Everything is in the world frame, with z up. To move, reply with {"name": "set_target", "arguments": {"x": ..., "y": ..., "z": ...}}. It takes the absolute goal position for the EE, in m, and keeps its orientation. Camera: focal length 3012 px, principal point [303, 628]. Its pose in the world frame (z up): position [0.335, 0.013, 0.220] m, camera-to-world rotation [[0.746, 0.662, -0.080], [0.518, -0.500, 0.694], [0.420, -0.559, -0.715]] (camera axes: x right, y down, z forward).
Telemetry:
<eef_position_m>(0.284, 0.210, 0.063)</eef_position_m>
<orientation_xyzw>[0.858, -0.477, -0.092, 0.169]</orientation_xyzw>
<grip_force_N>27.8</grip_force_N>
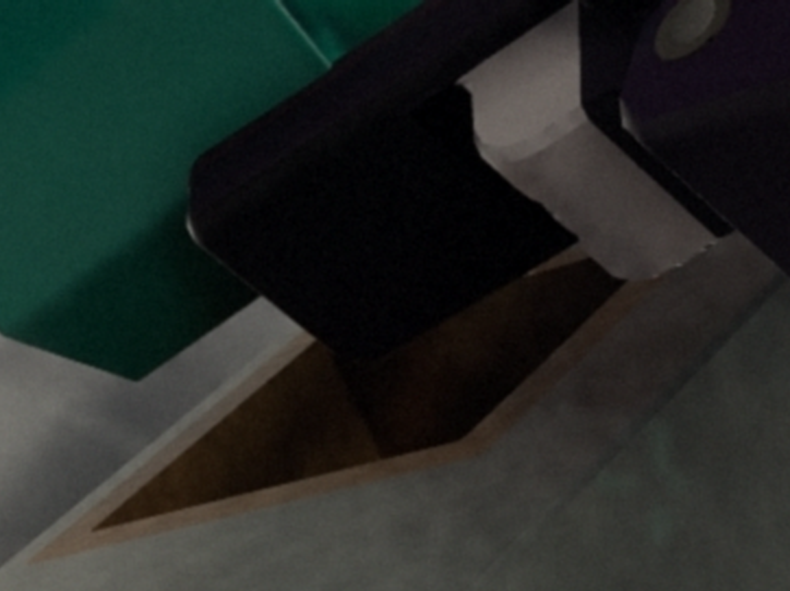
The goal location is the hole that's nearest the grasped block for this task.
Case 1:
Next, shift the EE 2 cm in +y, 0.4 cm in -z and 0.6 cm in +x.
{"name": "set_target", "arguments": {"x": 0.290, "y": 0.230, "z": 0.059}}

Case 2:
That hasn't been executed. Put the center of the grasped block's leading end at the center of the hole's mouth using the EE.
{"name": "set_target", "arguments": {"x": 0.295, "y": 0.210, "z": 0.054}}

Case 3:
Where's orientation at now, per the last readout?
[0.858, -0.477, -0.092, 0.169]
